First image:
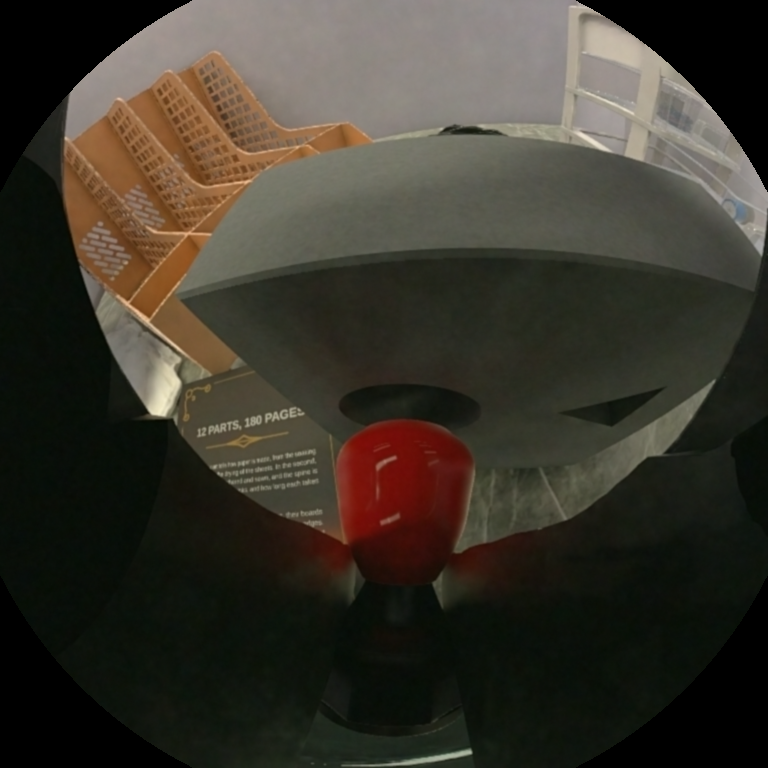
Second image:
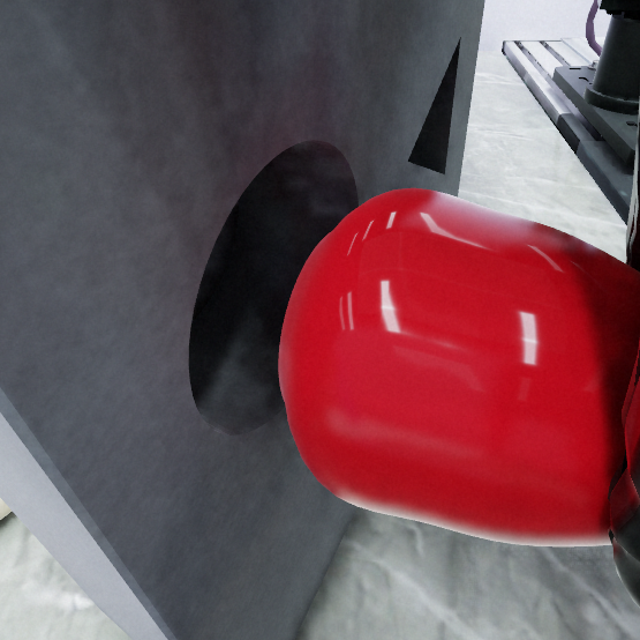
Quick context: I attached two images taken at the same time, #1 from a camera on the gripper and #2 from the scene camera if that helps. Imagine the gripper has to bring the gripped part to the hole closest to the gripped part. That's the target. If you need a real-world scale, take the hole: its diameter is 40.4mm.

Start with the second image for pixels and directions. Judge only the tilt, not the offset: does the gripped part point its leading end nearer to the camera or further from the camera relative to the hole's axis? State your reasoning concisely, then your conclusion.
If it were straight, the gripped part would be seen about 68° from end-on
It's seen about 65° from end-on
Its rear end leans 68 - 65 = 3° nearer to the camera, so its leading end points further from the camera
=> further

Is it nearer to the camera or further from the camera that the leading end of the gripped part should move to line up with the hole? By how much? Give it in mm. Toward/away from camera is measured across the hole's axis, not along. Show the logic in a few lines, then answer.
The second image: leading end at [321, 317], hole at [294, 288]
The first image: leading end at [407, 432], hole at [409, 414]
Let g be the gap along the axis, d the offset away from the second image's camera, and s the offset downward in the second image
s ≈ 2.5 mm
In the second image it looks 4.7 mm out along the axis: 0.9 g + 0.44 d - 0.01 s = 4.7
In the first image it looks -0.5 mm across the axis (right is positive): 0.75 d - 0.66 s = -0.5
Solving: g = 4.5 mm, d = 1.5 mm
=> 1.5 mm nearer

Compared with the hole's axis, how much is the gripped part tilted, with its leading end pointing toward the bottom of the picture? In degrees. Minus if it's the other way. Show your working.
Leading end at [321, 317]
30 mm back along its center line: [572, 388]
If it were straight, that would be at [566, 410]
The difference has a component of 22.3 px toward the top of the picture
At about 9.64 px/mm, that's 22.3 / 9.64 = 2.3 mm
Its rear end leans asin(2.3 / 30) = 4° that way, so its leading end points toward the bottom of the picture
=> 4
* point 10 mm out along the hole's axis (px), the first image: [407, 448]
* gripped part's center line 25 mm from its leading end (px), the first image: [402, 520]
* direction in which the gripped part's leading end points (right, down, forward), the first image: [0.07, -0.86, 0.50]
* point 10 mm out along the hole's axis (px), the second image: [360, 312]
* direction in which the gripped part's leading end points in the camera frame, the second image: [-0.87, -0.16, 0.47]
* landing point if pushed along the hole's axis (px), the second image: [293, 307]
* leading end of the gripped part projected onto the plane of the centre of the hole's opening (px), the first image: [408, 417]

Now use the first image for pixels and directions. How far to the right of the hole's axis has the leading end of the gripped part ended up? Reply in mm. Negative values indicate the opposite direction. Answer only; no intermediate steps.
-0.4

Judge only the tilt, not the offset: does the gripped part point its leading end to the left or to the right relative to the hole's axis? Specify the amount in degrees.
1° left
